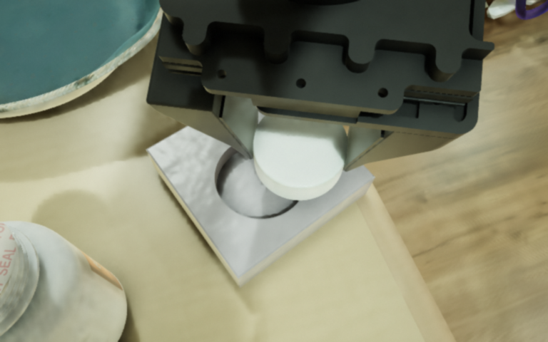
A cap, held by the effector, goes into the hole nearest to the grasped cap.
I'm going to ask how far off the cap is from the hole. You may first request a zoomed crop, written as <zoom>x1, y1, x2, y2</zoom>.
<zoom>150, 20, 420, 290</zoom>
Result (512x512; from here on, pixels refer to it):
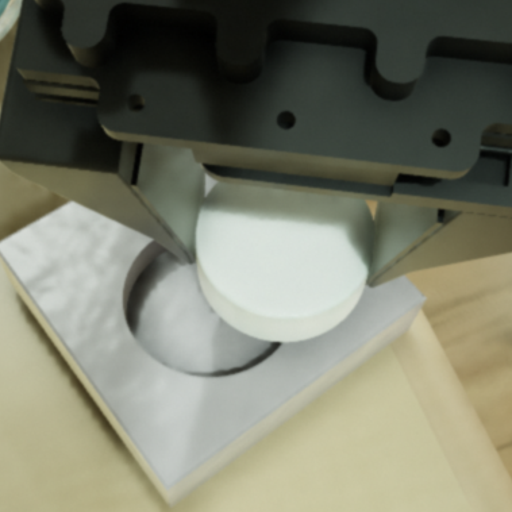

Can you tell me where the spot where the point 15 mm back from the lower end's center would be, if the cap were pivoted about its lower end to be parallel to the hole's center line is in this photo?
(287,231)

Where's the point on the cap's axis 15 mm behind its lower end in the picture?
(284,236)

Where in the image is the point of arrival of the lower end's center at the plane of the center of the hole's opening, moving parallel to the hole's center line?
(279,277)

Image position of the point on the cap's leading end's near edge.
(275,342)

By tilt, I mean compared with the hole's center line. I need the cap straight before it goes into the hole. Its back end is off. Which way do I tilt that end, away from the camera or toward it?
Away from the camera.

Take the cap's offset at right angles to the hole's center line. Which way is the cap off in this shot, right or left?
It's off to the right.

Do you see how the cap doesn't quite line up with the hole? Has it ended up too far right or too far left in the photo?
It's ended up too far right.

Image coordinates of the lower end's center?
(282,262)

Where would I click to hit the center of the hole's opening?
(210,295)

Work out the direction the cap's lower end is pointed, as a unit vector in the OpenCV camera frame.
[0.01, 0.39, 0.92]

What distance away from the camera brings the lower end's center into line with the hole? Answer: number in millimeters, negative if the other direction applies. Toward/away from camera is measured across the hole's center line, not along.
-7.5

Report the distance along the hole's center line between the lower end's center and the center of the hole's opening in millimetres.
8.3 mm
